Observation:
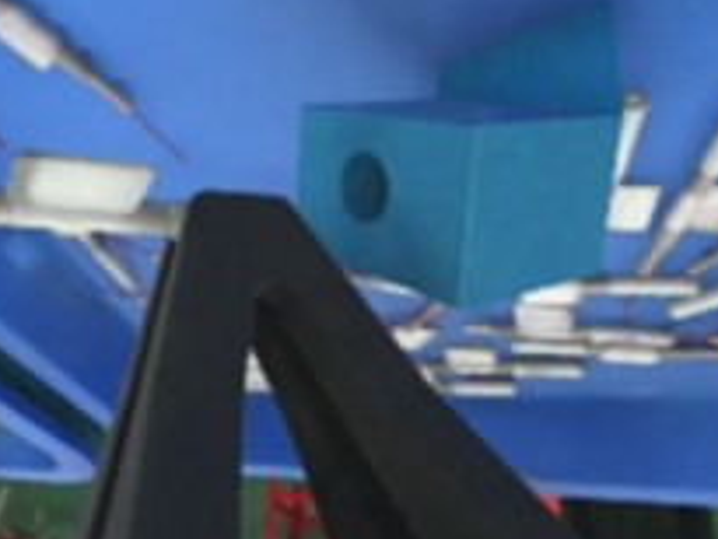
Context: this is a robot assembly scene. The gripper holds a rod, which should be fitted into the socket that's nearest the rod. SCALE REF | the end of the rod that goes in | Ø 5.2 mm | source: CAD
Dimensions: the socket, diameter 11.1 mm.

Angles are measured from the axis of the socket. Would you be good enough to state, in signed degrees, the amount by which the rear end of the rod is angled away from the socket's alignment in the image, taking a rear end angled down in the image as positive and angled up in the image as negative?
-12°
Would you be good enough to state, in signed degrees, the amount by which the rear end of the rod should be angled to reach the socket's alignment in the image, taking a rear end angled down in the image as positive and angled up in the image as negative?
+12°
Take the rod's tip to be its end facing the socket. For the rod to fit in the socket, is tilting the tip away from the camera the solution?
Yes
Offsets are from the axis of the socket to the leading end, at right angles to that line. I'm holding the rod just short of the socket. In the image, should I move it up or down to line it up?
up
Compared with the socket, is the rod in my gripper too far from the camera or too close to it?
It's too far from the camera.
